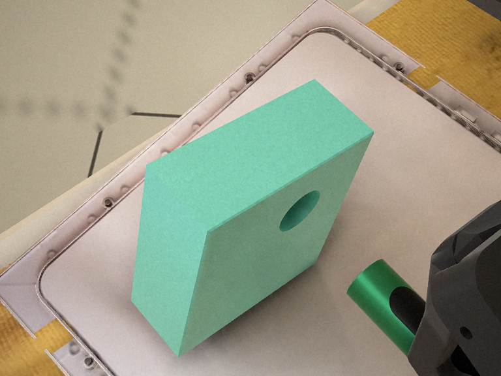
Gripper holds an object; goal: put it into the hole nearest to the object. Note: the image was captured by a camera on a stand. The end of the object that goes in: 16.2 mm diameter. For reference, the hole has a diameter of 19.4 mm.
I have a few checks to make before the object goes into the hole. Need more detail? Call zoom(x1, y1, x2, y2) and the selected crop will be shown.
zoom(180, 96, 460, 376)
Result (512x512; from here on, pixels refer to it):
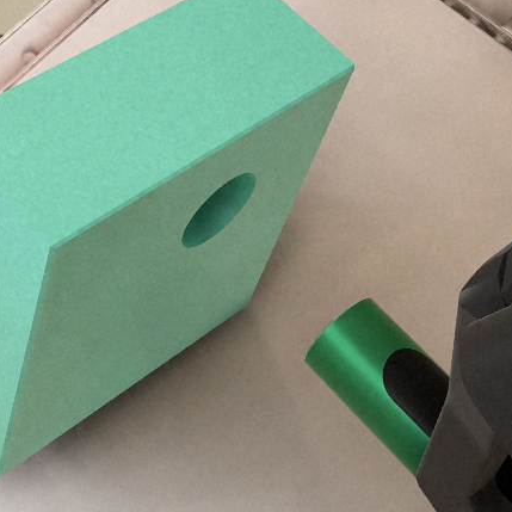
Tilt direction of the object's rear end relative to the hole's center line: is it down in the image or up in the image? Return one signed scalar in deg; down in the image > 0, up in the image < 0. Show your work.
Leading end at [335, 328]
20 mm back along its center line: [419, 413]
If it were straight, that would be at [420, 412]
The difference has a component of 1.7 px down in the image
At about 5.99 px/mm, that's 1.7 / 5.99 = 0.3 mm
Its rear end leans asin(0.3 / 20) = 1° that way, so its leading end points up in the image
=> 1
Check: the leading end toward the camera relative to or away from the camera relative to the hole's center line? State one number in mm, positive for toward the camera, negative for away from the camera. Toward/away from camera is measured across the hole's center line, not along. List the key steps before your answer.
Leading end at [335, 328], hole at [219, 210]
Gap along the axis ≈ 34.4 mm
Pushed straight in, it lands at [201, 195]
Its miss has a component of 22.8 px toward the camera
Scale that way ≈ 1.74 px/mm
Offset = 22.8 / 1.74 = 13.1 mm
=> 13.1
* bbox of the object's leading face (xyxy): [301, 294, 369, 361]
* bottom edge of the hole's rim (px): [183, 246]
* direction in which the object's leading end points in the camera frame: [-0.63, -0.66, 0.40]
